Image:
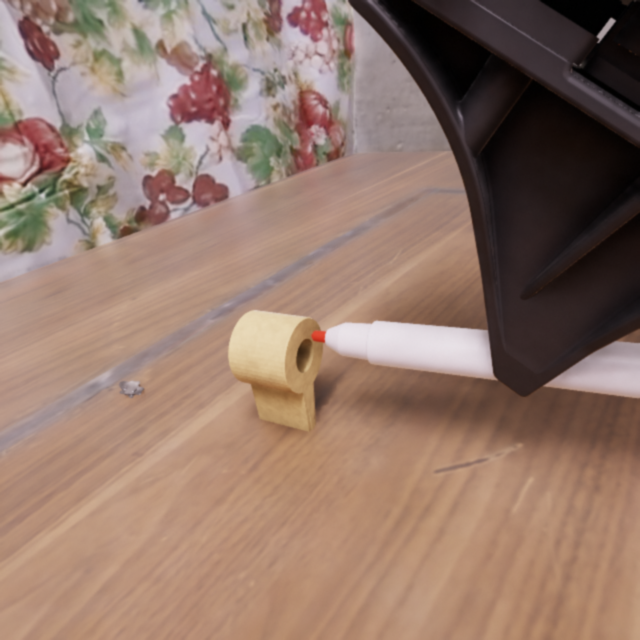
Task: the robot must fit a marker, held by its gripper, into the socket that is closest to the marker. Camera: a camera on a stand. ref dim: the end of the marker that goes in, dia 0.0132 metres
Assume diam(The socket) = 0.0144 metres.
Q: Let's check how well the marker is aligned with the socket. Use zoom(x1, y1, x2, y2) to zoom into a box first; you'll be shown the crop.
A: zoom(270, 260, 460, 450)
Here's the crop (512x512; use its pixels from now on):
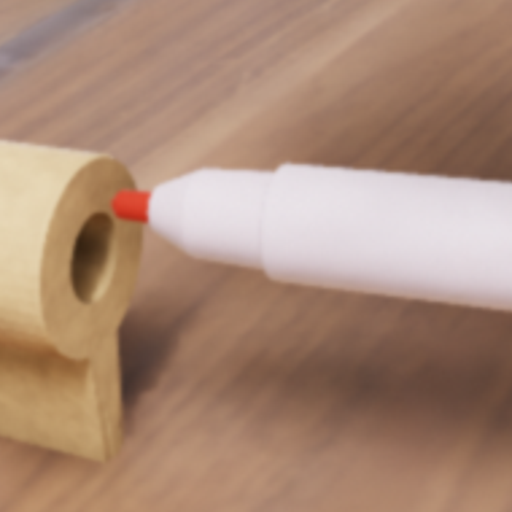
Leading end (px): (109,203)
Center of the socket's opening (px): (94,258)
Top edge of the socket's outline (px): (102,211)
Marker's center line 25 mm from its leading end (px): (265,220)
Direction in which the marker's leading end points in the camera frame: [-0.89, -0.08, 0.44]
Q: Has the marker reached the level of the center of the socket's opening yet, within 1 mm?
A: No
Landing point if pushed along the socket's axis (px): (90,200)
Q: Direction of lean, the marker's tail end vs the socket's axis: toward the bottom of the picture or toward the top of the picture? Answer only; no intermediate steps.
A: Up
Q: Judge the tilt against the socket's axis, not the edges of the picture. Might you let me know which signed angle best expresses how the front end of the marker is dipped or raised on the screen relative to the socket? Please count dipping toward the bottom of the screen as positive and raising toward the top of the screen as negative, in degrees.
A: +2°
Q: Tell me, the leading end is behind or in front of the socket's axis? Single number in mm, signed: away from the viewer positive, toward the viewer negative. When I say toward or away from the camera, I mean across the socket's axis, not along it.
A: -4.3
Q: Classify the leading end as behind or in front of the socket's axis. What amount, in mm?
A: 4.3 mm in front
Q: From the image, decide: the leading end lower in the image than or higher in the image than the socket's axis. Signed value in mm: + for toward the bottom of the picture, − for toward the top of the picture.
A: -8.6
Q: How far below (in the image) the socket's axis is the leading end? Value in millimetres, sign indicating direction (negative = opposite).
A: -8.6
